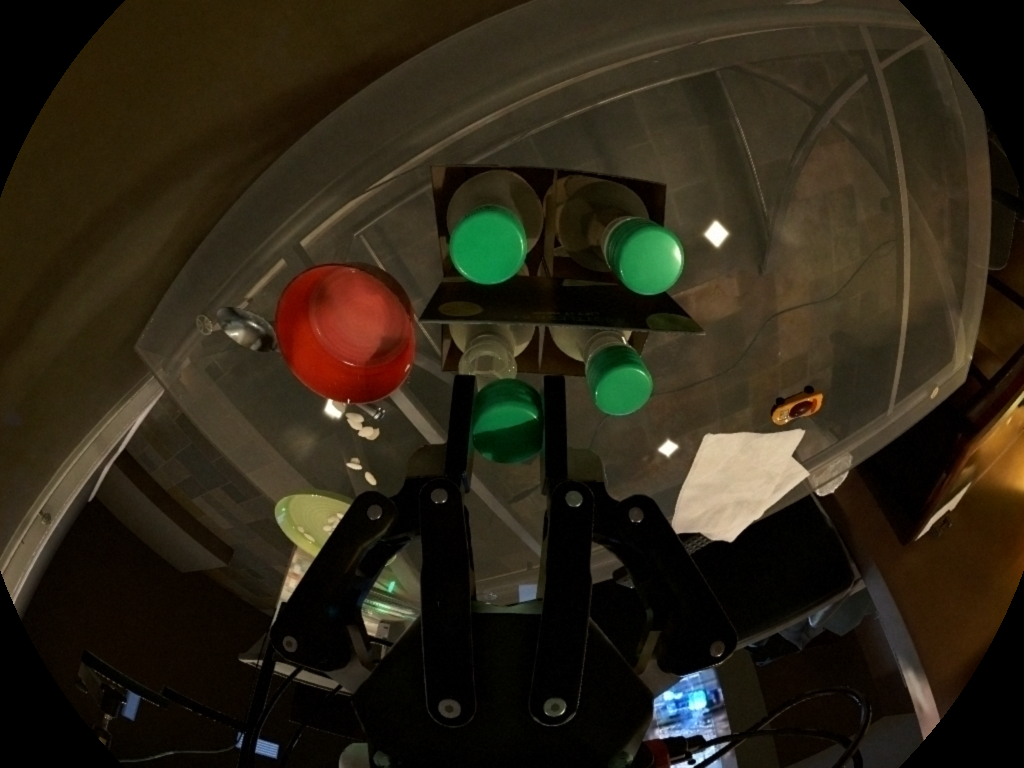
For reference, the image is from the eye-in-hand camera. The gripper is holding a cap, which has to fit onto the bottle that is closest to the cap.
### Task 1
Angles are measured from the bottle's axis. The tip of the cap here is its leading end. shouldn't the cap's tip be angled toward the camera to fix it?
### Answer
yes
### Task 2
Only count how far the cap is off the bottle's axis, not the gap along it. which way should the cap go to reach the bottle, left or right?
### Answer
left
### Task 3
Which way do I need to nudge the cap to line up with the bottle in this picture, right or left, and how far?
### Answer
Left, 8.8 mm
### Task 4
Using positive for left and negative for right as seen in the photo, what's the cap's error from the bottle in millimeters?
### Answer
-8.8 mm
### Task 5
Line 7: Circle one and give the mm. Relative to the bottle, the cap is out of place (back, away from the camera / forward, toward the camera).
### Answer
Forward, toward the camera, 2.2 mm
